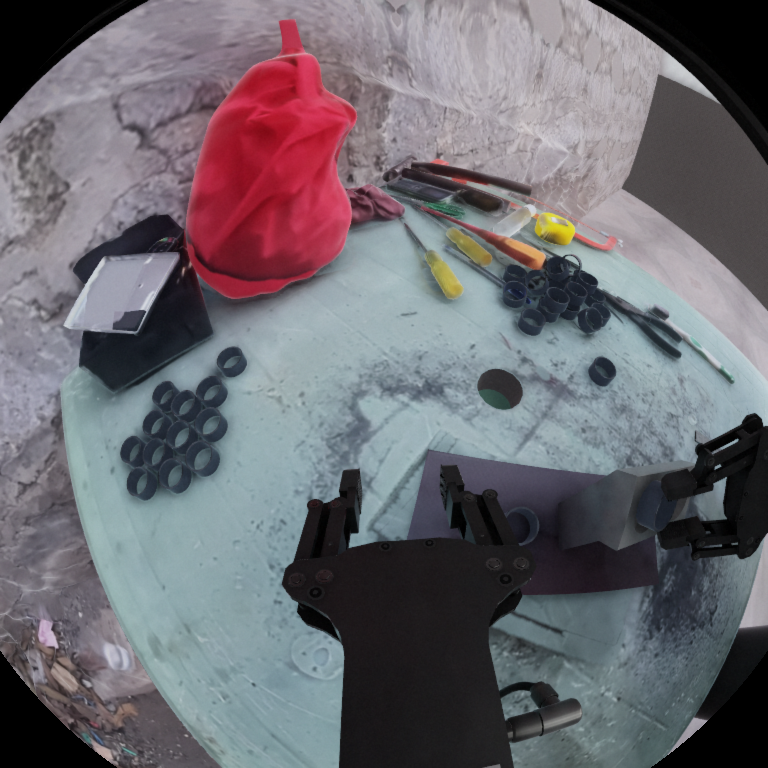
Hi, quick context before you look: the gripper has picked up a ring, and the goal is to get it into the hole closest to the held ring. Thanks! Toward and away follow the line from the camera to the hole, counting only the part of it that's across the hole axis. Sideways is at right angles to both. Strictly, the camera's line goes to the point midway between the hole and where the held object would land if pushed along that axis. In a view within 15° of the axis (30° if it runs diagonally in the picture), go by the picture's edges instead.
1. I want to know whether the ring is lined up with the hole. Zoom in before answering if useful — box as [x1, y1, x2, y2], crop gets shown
[600, 450, 700, 550]
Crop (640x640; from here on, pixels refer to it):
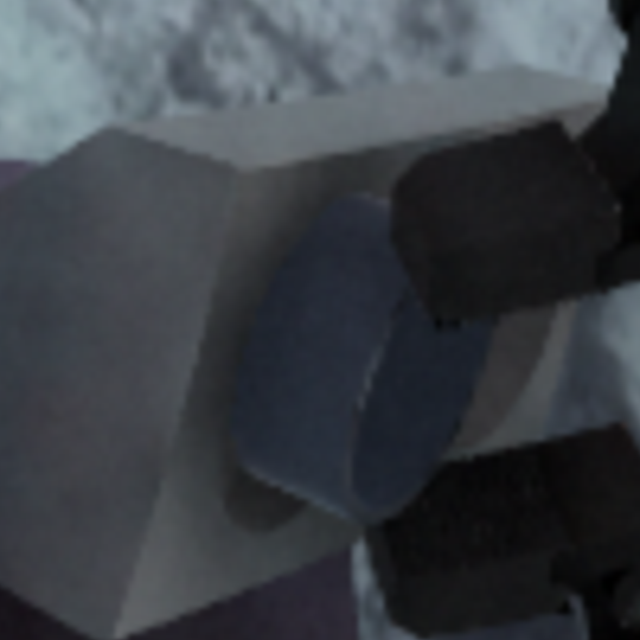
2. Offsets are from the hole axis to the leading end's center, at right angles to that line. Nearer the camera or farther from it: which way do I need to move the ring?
Farther from it.
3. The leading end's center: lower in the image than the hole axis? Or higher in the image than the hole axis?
Higher
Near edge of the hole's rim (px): (248, 359)
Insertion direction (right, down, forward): [-0.19, -0.04, 0.98]
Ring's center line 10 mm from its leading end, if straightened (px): (392, 365)
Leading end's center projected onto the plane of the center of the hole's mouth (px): (314, 336)
